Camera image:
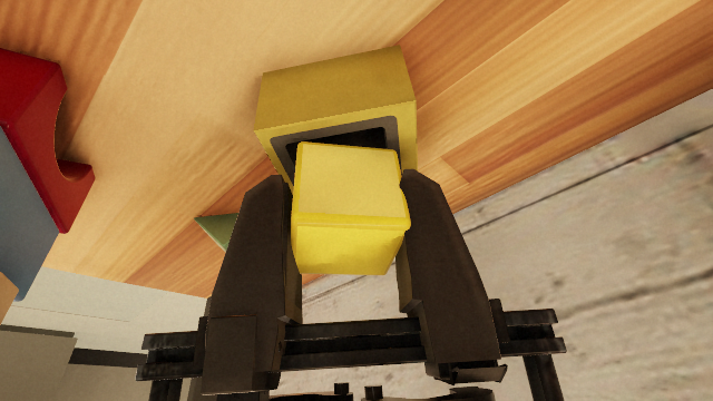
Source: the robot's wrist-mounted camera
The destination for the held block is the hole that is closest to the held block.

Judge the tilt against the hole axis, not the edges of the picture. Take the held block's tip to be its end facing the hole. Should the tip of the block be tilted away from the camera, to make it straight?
No
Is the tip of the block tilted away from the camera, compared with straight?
Yes
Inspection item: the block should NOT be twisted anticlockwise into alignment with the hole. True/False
False
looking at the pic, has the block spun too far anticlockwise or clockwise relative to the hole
clockwise
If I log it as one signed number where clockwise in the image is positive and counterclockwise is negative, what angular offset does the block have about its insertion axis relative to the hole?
19°
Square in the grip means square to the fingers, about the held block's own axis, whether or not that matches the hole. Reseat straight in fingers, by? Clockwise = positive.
-10°
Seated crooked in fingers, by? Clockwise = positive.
+10°
